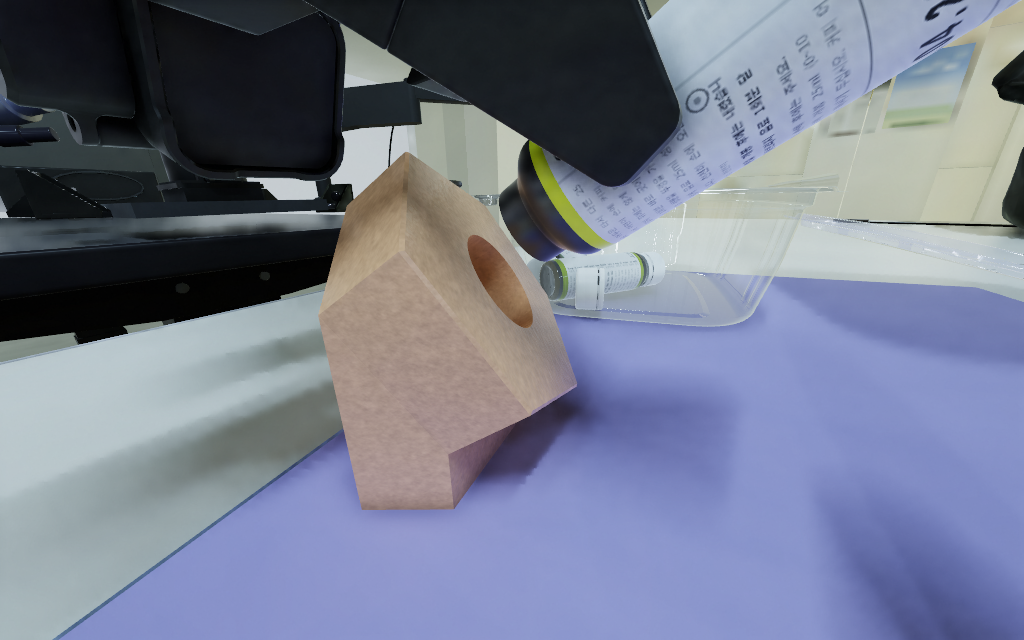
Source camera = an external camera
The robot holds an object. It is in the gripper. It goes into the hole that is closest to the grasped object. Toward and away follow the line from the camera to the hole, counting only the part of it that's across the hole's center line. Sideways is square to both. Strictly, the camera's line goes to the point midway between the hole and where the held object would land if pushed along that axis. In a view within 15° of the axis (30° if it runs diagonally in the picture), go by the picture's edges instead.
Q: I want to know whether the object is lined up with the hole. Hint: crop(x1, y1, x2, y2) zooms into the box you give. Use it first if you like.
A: crop(230, 0, 860, 630)
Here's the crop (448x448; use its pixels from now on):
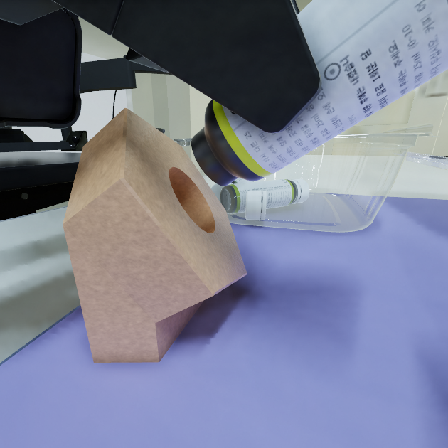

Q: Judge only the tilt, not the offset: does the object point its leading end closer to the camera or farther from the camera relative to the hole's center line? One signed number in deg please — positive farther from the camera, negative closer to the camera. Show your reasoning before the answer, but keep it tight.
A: If it were straight, the object would be seen about 81° from end-on
It's seen about 65° from end-on
Its back end leans 81 - 65 = 16° closer to the camera, so its leading end points farther from the camera
So: 16

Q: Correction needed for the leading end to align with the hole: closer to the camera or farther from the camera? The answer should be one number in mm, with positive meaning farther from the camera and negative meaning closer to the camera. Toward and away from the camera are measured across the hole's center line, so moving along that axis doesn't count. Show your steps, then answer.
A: Leading end at (211,160), hole at (193,199)
Gap along the axis ≈ 13.3 mm
Pushed straight in, it lands at (175,186)
Its miss has a component of 8.1 px closer to the camera
Scale that way ≈ 1.03 px/mm
Offset = 8.1 / 1.03 = 7.9 mm
So: 7.9

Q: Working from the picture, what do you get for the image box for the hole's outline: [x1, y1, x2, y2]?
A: [169, 167, 215, 233]

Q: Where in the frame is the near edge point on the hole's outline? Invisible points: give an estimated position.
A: (183,208)

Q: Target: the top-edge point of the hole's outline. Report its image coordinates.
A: (172,167)

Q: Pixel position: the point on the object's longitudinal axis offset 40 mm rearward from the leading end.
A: (372,38)

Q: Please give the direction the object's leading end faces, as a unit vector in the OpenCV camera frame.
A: [-0.71, 0.40, 0.58]
